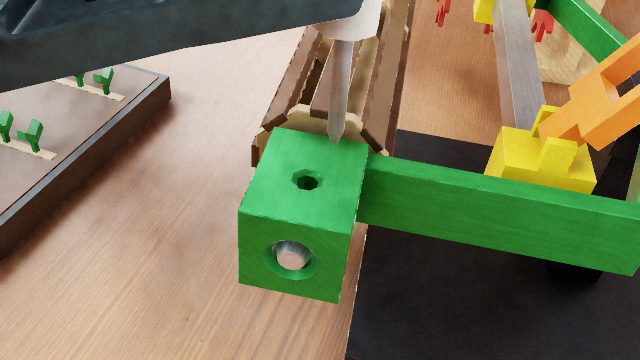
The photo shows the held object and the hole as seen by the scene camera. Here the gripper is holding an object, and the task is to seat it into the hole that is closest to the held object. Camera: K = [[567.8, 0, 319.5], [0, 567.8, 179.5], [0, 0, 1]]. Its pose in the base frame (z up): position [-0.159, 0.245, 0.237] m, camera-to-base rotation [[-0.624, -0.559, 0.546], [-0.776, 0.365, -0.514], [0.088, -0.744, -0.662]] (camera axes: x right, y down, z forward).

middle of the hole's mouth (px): (307, 179)
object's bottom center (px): (334, 142)
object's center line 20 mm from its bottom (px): (340, 74)
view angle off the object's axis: 53 degrees
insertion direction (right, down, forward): [-0.09, 0.74, 0.66]
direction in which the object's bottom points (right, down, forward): [-0.06, 0.75, 0.65]
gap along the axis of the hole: 8.9 mm
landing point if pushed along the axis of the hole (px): (330, 169)
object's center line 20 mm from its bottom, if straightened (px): (343, 74)
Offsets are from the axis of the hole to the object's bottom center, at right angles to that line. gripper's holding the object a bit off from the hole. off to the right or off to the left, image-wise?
to the right
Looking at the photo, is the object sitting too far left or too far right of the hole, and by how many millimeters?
Too far right, 5.8 mm
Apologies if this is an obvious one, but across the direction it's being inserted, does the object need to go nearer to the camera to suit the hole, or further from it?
nearer
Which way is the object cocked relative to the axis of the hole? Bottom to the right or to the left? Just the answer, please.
right
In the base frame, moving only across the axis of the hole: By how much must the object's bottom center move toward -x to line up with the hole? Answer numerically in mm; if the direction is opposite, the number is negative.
-0.1
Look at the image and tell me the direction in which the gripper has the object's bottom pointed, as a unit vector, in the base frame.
[-0.03, -0.02, -1.00]
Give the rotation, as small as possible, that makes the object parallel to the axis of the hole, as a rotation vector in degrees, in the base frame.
[1, -2, 0]
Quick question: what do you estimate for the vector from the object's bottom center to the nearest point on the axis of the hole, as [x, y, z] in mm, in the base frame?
[0.1, 7.9, 0.0]
